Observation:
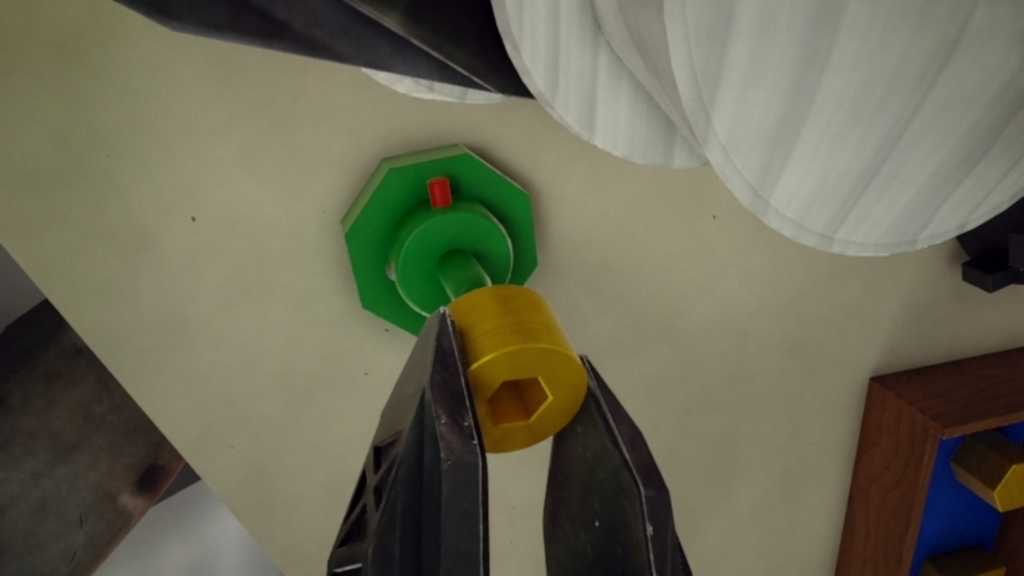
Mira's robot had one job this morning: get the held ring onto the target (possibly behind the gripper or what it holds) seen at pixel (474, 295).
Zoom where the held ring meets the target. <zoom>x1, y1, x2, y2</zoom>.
<zoom>410, 250, 610, 450</zoom>
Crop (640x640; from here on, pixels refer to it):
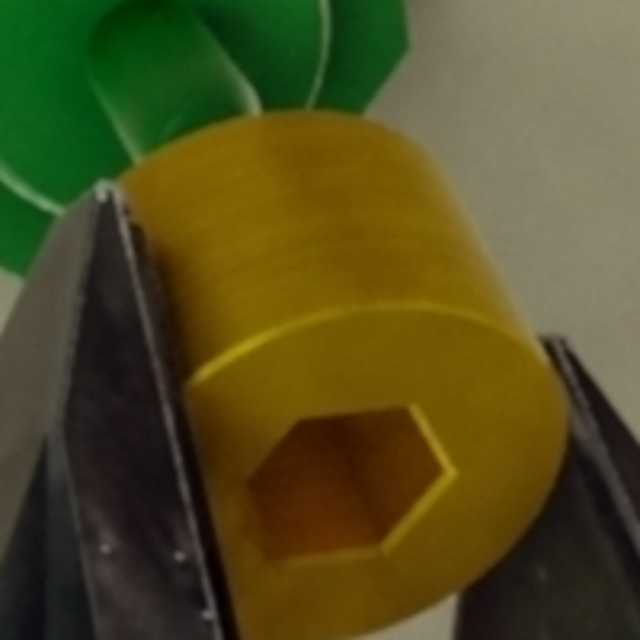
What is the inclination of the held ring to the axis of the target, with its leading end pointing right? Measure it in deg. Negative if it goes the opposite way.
-0.6
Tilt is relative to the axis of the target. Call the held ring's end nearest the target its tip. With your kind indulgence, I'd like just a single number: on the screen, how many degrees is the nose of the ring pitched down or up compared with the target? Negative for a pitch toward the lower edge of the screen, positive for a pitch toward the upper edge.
+15.2°
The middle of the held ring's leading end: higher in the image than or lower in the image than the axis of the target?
Lower
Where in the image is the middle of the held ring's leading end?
(258, 285)
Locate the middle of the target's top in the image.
(205, 144)
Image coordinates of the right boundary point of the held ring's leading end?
(465, 256)
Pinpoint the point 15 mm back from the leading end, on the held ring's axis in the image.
(331, 463)
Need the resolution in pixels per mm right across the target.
15.1
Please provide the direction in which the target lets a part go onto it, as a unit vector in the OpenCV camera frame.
[-0.29, -0.37, 0.89]
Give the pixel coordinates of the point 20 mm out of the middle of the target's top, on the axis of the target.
(289, 274)
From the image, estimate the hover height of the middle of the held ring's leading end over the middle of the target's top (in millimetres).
17 mm
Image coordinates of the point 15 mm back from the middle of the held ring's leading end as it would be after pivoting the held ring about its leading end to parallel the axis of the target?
(331, 404)
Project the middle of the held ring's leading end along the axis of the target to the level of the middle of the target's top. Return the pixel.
(192, 177)
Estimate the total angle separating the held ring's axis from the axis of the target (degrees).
15.2 degrees
